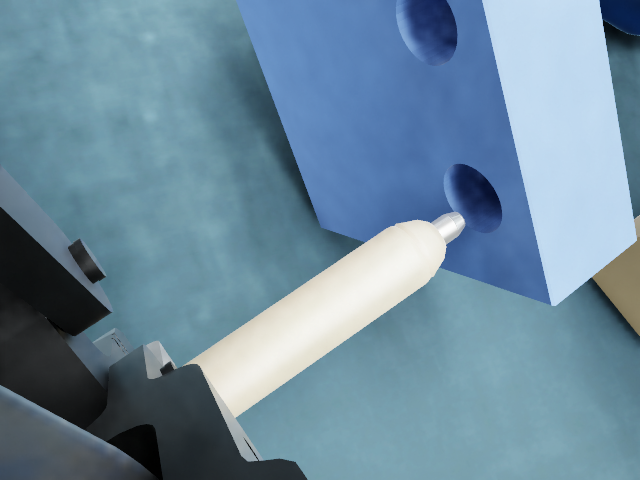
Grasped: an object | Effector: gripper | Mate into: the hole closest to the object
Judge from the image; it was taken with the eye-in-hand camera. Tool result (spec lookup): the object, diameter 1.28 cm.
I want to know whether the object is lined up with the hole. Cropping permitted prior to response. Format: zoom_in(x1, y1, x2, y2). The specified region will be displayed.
zoom_in(230, 60, 540, 370)
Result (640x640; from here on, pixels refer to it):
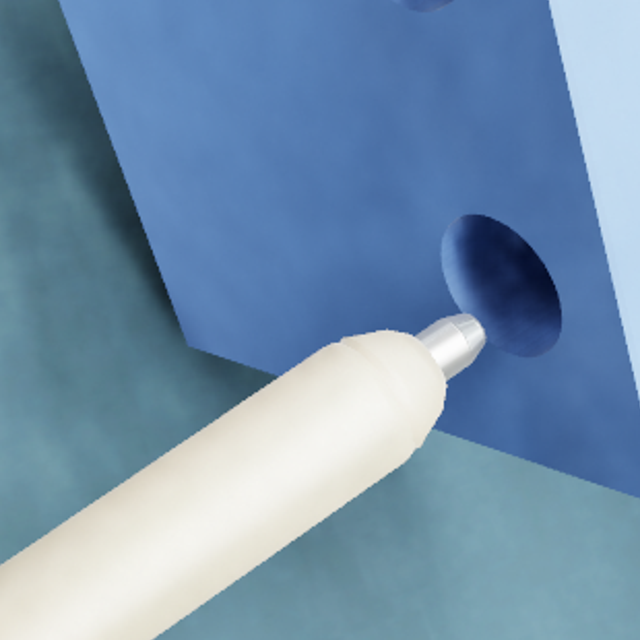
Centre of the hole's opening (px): (499, 287)
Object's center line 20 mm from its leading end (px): (304, 445)
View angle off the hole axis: 55°
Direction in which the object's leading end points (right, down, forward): [0.82, -0.54, 0.19]
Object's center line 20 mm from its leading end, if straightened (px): (316, 434)
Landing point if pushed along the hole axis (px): (511, 303)

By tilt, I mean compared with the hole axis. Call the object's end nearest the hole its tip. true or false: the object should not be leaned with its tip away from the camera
false

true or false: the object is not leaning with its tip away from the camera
true

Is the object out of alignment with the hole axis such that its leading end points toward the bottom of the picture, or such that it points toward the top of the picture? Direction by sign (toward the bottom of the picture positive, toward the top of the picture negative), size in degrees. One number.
-1

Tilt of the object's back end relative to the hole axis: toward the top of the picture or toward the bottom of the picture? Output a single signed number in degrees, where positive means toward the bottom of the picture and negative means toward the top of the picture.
1
